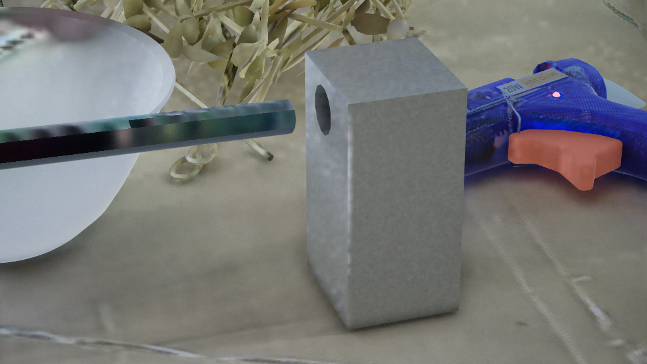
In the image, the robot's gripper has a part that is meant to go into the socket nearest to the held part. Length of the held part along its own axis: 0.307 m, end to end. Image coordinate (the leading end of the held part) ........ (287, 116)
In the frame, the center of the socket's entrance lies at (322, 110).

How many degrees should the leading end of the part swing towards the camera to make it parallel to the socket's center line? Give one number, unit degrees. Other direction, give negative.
13

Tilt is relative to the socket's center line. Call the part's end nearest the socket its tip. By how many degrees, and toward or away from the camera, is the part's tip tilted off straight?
13 degrees, away from the camera.

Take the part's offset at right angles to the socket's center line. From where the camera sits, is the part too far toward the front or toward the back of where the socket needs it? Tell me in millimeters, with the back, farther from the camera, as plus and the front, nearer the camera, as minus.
+4.9 mm

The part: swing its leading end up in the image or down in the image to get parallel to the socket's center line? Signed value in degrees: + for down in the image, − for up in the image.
-1

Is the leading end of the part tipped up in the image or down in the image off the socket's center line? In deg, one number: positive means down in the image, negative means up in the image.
1

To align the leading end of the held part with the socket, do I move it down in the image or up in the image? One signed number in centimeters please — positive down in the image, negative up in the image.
-0.05
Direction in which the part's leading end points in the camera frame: [0.87, -0.12, 0.48]
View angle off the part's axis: 62°
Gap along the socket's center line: 0.95 cm
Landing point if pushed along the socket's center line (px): (318, 112)
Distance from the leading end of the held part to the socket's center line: 0.49 cm
